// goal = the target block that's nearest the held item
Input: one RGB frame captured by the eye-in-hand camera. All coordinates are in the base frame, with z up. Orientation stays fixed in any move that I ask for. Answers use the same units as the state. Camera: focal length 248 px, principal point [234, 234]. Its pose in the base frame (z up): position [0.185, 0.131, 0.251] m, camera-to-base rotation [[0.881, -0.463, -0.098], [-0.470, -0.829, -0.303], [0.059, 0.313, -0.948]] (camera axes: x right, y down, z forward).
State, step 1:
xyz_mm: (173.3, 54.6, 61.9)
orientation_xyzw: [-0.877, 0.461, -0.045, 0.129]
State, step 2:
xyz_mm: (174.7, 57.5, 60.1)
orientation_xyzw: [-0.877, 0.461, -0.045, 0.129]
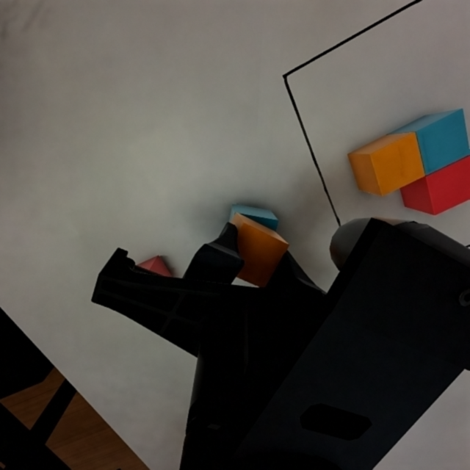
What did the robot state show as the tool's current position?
(174.7, 57.5, 60.1)
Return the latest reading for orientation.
[-0.877, 0.461, -0.045, 0.129]
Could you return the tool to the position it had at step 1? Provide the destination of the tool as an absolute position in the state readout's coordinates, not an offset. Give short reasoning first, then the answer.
Now at (174.7, 57.5, 60.1)
Move by (-1.4, -2.9, 1.8)
x: 174.7 - 1.4 = 173.3
y: 57.5 - 2.9 = 54.6
z: 60.1 + 1.8 = 61.9
Answer: (173.3, 54.6, 61.9)
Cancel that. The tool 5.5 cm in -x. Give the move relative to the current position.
(-55.0, 0.0, 0.0)
